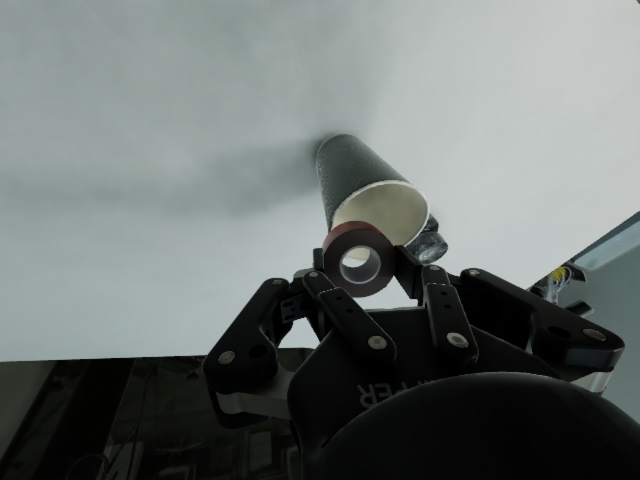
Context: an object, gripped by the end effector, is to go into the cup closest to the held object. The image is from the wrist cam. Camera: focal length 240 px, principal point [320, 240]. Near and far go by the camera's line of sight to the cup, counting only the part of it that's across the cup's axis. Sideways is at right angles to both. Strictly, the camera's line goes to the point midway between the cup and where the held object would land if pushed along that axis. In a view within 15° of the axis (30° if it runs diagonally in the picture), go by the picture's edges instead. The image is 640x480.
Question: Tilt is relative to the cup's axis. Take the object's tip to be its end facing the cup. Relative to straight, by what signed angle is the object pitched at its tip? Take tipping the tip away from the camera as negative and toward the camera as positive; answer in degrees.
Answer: -27°
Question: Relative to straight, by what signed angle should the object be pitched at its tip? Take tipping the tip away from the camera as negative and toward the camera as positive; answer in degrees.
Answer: +27°
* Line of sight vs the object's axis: 23°
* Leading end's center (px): [354, 252]
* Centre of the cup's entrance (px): [378, 226]
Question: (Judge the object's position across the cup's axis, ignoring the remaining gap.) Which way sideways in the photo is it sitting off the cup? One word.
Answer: left
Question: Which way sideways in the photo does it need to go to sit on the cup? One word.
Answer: right
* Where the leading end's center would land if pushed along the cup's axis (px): [348, 237]
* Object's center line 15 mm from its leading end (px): [357, 259]
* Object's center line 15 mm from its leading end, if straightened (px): [359, 266]
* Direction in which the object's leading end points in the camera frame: [-0.03, -0.30, 0.95]
